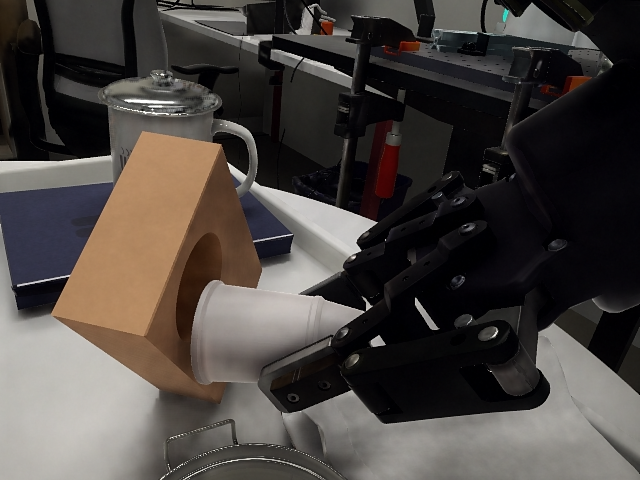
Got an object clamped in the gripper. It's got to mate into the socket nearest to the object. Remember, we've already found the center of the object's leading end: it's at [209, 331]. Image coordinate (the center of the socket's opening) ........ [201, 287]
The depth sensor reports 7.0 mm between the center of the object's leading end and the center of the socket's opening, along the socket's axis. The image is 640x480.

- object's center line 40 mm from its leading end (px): [297, 338]
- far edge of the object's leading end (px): [223, 332]
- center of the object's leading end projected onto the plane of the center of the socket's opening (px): [194, 328]
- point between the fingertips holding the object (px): [279, 357]

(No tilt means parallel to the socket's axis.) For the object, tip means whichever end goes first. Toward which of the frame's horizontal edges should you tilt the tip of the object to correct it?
Toward the top edge

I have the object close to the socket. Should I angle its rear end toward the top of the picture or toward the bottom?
Bottom
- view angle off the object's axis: 72°
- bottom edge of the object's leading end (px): [202, 384]
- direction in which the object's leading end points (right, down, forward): [-0.99, -0.06, 0.12]

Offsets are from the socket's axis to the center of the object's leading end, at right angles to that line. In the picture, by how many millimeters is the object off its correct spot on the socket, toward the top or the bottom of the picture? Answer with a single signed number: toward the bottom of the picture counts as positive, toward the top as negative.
+18 mm

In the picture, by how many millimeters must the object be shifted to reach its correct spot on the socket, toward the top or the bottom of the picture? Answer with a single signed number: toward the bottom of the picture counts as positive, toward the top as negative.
-18 mm

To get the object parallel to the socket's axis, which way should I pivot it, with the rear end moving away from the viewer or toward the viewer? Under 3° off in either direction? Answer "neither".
neither
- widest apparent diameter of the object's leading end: 104 px
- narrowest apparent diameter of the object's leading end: 32 px
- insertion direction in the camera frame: [-0.97, -0.18, 0.14]

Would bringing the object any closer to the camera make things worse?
No
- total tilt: 7°
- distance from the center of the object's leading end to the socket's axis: 19 mm
